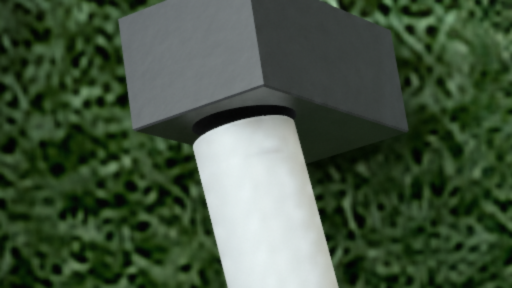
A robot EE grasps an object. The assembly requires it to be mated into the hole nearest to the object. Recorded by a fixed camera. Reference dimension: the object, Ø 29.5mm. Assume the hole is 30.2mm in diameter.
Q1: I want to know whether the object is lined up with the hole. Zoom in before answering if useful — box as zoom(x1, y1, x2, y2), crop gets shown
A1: zoom(110, 18, 380, 288)
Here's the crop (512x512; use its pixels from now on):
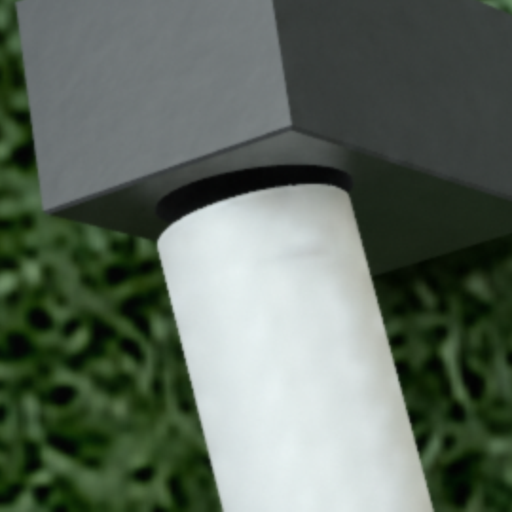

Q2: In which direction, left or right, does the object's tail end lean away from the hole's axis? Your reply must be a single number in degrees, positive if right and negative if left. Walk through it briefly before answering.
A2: Leading end at (252, 219)
30 mm back along its center line: (302, 410)
If it were straight, that would be at (282, 414)
The difference has a component of 20.3 px right
At about 6.83 px/mm, that's 20.3 / 6.83 = 3.0 mm
Its tail end leans asin(3.0 / 30) = 6° that way, so its leading end points left
Answer: +6

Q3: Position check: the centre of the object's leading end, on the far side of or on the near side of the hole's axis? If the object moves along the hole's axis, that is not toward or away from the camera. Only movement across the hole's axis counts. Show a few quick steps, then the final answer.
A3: Leading end at (252, 219), hole at (254, 197)
Gap along the axis ≈ 4.2 mm
Pushed straight in, it lands at (248, 192)
Its miss has a component of 5.0 px to the near side
Scale that way ≈ 1.88 px/mm
Offset = 5.0 / 1.88 = 2.7 mm
Answer: Near side

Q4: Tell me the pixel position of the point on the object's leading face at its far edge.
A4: (256, 245)

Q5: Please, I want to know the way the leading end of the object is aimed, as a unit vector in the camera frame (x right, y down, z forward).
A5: [-0.24, -0.93, 0.26]

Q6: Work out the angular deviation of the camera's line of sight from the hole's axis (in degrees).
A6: 74
